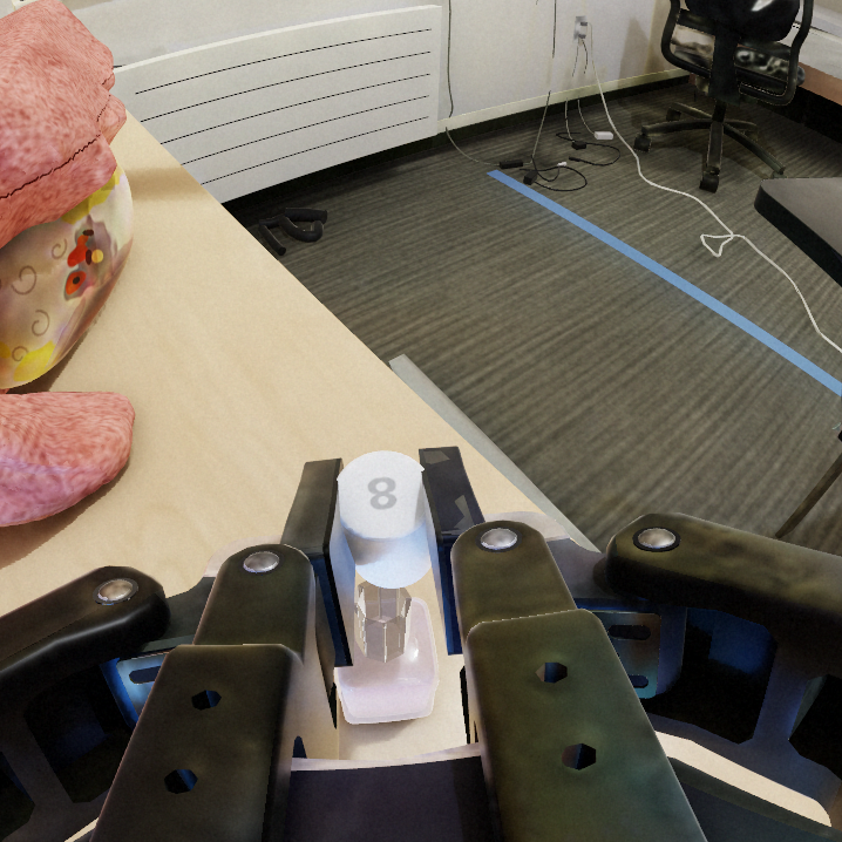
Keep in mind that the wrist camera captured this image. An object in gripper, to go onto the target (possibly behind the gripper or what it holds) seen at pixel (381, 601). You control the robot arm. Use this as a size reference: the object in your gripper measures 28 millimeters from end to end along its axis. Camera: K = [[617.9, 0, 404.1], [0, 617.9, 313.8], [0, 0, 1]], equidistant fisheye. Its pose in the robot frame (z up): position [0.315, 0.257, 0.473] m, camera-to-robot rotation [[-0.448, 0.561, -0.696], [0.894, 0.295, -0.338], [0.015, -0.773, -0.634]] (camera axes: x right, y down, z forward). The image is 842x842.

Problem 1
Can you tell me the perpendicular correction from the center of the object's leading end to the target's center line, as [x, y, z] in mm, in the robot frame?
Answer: [5.6, 0.1, 0.0]

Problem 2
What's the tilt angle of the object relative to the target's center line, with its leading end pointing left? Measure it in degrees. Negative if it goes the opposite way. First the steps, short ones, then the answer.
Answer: Leading end at (392, 548)
20 mm back along its center line: (385, 510)
If it were straight, that would be at (392, 495)
The difference has a component of 7.5 px left
At about 5.58 px/mm, that's 7.5 / 5.58 = 1.3 mm
Its upper end leans asin(1.3 / 20) = 4° that way, so its leading end points right
=> -4

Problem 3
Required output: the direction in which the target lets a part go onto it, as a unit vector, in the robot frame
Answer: [0.00, 0.00, -1.00]

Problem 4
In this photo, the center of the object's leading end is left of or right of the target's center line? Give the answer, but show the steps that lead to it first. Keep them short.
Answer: Leading end at (392, 548), target at (381, 601)
Gap along the axis ≈ 16.3 mm
Pushed straight on, it lands at (392, 581)
Its miss has a component of 11.6 px right
Scale that way ≈ 4.45 px/mm
Offset = 11.6 / 4.45 = 2.6 mm
=> right

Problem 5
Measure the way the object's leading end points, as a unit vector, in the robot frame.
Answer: [-0.17, -0.02, -0.99]

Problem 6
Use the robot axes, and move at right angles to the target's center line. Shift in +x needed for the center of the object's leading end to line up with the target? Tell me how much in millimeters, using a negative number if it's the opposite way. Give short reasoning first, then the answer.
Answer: Move right ≈ -2.6 mm, along [-0.48, 0.88, 0.00]
Move away from the camera ≈ -5.0 mm, along [-0.88, -0.48, 0.00]
x: -2.6 × -0.48 + -5.0 × -0.88 = 5.6 mm
=> +5.6

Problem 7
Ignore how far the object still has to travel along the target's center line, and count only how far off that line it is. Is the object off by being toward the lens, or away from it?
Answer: Away from the lens, 5.0 mm.

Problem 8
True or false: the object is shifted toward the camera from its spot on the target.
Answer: False

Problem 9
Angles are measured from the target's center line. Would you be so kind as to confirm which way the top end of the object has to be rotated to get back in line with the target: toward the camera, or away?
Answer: Away

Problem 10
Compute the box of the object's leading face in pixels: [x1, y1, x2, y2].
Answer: [350, 509, 435, 588]

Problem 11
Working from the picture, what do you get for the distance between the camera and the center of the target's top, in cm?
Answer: 14.3 cm

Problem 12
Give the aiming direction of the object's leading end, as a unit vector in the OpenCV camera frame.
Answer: [0.05, 0.66, 0.75]
